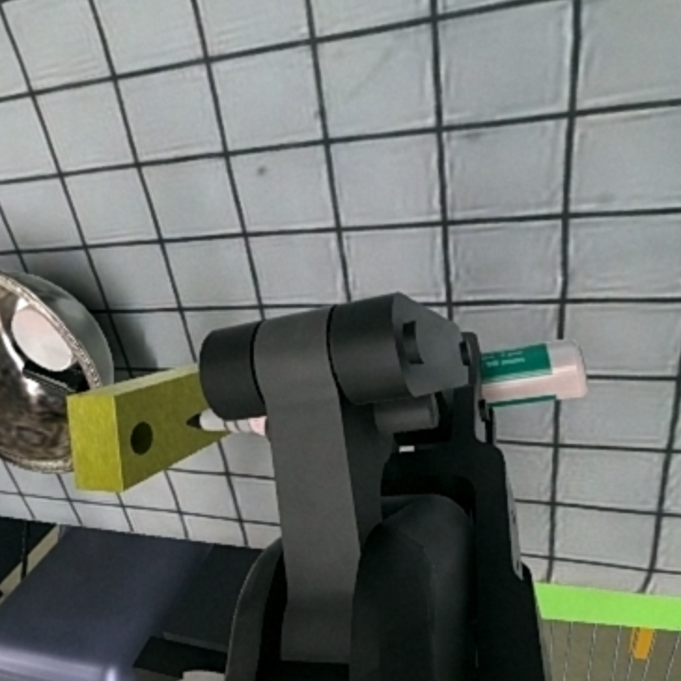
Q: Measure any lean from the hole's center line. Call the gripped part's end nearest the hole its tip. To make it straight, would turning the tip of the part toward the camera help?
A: Yes
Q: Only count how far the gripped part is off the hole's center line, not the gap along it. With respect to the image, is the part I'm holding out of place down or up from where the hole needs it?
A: up
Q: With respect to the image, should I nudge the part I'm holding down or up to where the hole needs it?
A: down
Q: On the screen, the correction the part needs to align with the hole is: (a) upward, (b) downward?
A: (b) downward
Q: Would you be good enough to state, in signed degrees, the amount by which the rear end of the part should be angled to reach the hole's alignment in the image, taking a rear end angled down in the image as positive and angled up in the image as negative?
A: +7°
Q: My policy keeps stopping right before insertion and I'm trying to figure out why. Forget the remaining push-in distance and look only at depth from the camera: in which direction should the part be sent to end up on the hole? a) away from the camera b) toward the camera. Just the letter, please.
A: a
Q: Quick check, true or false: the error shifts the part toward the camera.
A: True
